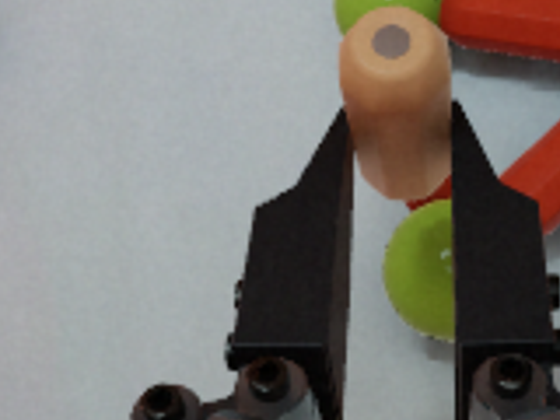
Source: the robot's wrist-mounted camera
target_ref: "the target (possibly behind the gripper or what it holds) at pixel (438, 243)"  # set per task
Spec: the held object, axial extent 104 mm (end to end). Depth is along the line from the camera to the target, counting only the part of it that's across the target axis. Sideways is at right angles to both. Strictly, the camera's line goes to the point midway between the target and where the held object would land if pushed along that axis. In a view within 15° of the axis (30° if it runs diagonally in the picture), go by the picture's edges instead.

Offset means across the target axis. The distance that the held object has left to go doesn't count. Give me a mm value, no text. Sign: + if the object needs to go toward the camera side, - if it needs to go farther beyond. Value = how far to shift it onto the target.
8.1
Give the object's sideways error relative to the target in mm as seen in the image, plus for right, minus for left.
-1.7 mm
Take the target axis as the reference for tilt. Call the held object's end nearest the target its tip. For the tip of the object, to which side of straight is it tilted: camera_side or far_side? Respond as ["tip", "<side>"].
["tip", "far_side"]
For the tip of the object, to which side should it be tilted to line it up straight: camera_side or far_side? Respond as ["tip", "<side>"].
["tip", "camera_side"]
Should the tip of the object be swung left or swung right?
It should be swung right.
